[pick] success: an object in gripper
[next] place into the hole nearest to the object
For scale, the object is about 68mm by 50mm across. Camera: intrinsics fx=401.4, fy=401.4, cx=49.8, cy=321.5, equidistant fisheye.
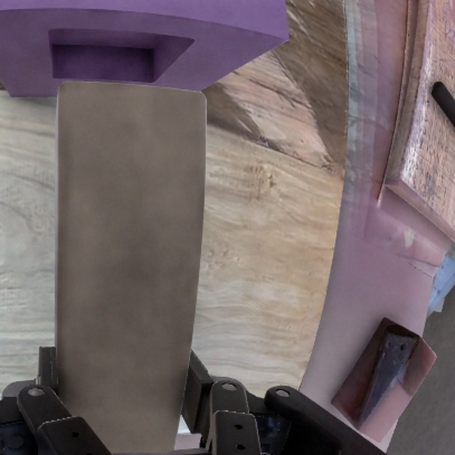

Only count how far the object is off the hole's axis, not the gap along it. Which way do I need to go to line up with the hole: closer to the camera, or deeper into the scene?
Deeper into the scene.
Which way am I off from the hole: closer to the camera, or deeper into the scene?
Closer to the camera.
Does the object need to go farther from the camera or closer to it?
Farther from the camera, by 3 mm.
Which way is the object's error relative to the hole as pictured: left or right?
Right
